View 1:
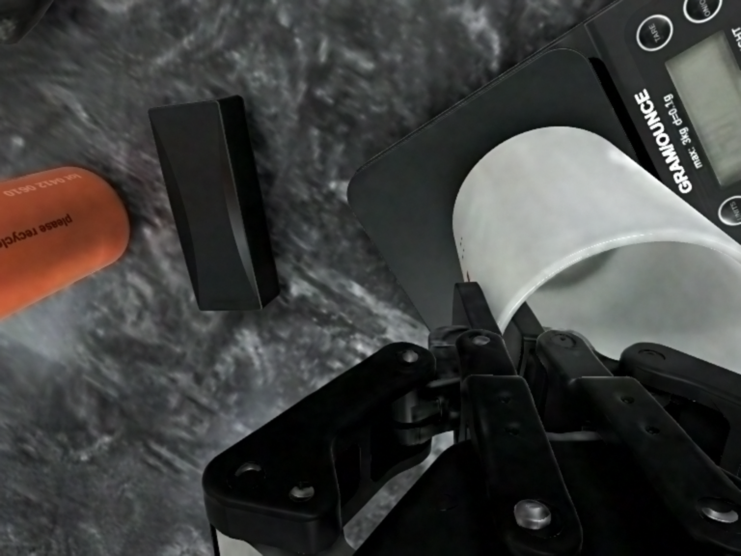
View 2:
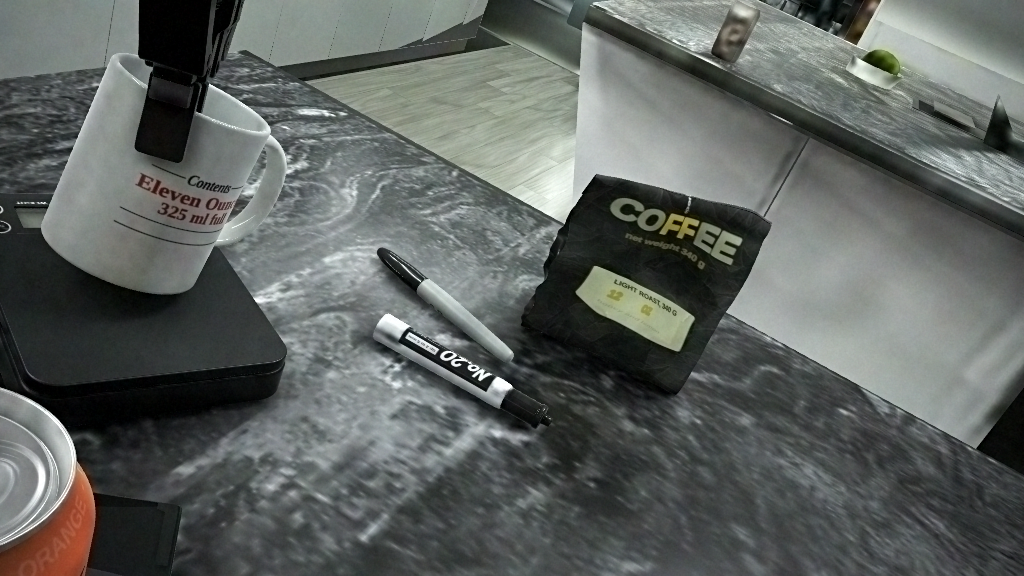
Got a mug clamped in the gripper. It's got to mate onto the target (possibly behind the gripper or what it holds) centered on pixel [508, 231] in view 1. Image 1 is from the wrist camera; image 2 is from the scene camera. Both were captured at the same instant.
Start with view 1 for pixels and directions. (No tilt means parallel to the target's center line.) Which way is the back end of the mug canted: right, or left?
It's canted right.
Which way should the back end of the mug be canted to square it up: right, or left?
It should be canted left.
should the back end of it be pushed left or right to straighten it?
left
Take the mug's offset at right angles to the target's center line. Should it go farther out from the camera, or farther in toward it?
Farther out from the camera, 10 mm.
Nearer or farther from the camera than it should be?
nearer
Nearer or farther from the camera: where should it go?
farther
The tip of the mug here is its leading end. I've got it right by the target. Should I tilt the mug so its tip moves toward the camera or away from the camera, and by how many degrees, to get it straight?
Tip away from the camera, 13°
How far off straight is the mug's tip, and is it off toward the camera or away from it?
13°, toward the camera
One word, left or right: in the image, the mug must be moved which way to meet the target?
left
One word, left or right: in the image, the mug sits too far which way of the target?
right
